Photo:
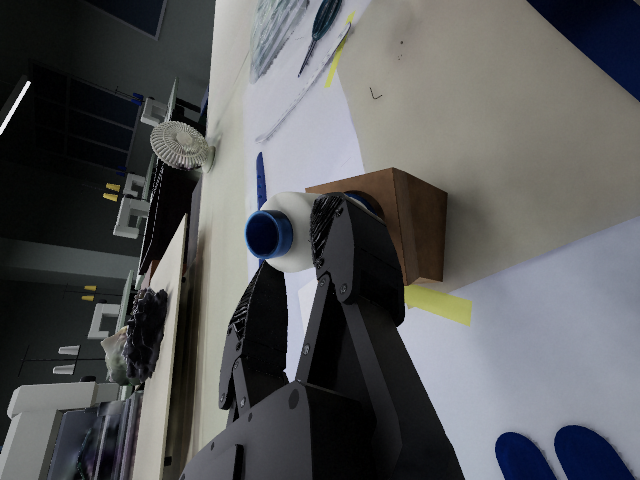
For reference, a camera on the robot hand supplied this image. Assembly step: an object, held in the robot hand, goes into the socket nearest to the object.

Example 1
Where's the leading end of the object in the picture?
(348, 226)
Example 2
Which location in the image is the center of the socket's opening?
(352, 225)
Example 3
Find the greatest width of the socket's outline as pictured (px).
70
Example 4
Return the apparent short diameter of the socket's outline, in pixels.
63
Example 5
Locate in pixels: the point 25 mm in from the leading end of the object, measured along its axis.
(334, 228)
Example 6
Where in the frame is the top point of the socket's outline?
(349, 190)
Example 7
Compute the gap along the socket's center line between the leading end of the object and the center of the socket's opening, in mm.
2.7
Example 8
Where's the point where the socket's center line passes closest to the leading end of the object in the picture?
(351, 225)
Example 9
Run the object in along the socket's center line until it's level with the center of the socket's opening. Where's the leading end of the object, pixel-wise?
(349, 226)
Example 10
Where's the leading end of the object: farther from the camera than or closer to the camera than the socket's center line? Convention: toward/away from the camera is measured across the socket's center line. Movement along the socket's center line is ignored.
farther
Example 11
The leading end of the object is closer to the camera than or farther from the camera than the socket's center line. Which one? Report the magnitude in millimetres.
2.8 mm farther
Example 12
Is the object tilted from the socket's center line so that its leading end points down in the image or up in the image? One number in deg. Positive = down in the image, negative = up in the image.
0
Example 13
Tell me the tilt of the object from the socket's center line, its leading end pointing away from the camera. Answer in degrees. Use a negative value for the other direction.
0
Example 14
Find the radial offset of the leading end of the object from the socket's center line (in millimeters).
2.9
